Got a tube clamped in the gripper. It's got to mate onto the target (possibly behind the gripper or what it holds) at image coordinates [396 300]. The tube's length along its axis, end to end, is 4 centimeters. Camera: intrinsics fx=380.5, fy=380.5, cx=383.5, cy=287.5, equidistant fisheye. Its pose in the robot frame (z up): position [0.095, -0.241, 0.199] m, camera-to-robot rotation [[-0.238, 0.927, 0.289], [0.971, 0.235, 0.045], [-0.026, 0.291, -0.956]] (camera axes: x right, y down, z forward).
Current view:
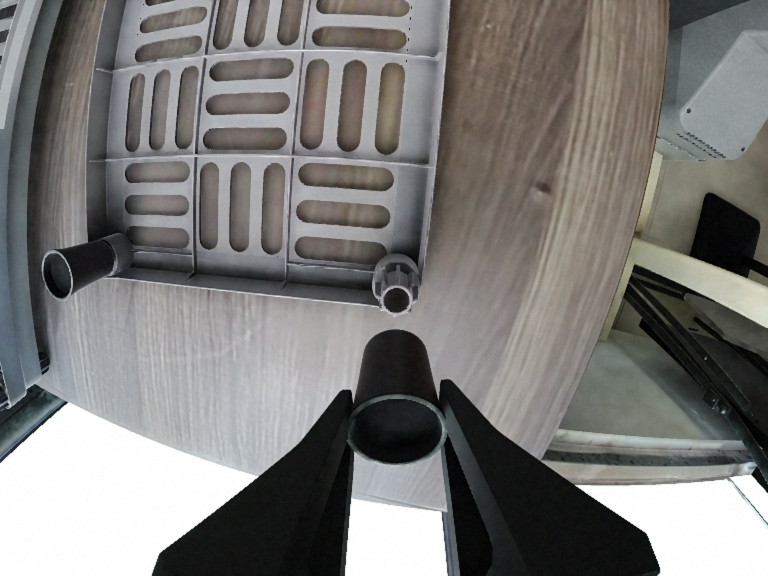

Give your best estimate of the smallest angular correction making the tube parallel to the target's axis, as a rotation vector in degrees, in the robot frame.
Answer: [2, -5, 0]

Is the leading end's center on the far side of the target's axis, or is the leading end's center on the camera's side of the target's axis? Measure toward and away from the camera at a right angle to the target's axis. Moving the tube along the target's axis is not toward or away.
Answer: Far side

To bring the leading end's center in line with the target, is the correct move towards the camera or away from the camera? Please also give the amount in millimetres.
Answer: Towards, 8 mm

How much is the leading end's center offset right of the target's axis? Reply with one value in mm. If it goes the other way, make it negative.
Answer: -1

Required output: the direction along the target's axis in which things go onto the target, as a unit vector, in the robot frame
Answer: [0.00, 0.00, -1.00]

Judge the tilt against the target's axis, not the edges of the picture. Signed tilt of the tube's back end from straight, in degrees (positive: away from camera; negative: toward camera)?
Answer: +5.5°

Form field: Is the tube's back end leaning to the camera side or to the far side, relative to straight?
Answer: The back end leans 5.5° to the far side.

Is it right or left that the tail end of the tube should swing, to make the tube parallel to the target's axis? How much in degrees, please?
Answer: Left, 0.5°

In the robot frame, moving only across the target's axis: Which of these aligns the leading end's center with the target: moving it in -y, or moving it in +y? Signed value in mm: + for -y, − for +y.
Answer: 2

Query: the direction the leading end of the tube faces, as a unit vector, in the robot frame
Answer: [-0.09, -0.03, -1.00]
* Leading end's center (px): [395, 355]
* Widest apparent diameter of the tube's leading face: 63 px
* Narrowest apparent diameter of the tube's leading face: 53 px
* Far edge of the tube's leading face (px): [395, 380]
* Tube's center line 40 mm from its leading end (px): [396, 434]
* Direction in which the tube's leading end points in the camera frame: [0.02, -0.38, 0.92]
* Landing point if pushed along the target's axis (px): [395, 318]
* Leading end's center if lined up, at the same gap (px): [396, 333]
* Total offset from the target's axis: 8 mm
